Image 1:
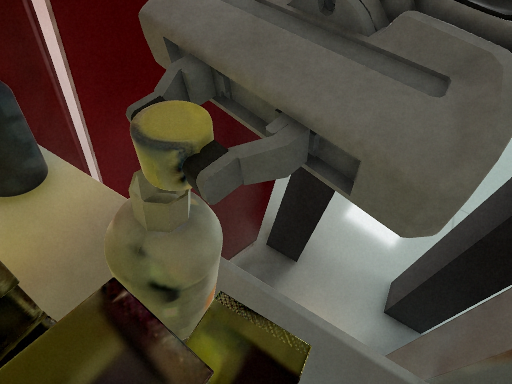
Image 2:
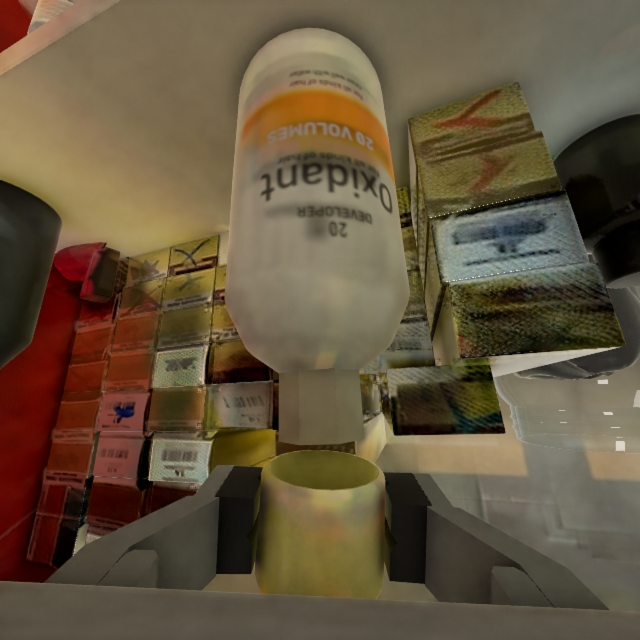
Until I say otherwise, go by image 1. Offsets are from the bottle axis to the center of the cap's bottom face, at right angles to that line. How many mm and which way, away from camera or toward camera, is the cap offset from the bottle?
5 mm away from the camera.
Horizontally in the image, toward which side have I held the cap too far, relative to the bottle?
The right.
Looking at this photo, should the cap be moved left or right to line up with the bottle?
It should be moved left.
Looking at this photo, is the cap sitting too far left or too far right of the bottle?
It's sitting too far right.
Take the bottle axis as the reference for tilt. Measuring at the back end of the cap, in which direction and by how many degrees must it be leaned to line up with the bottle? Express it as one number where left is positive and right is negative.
-7°
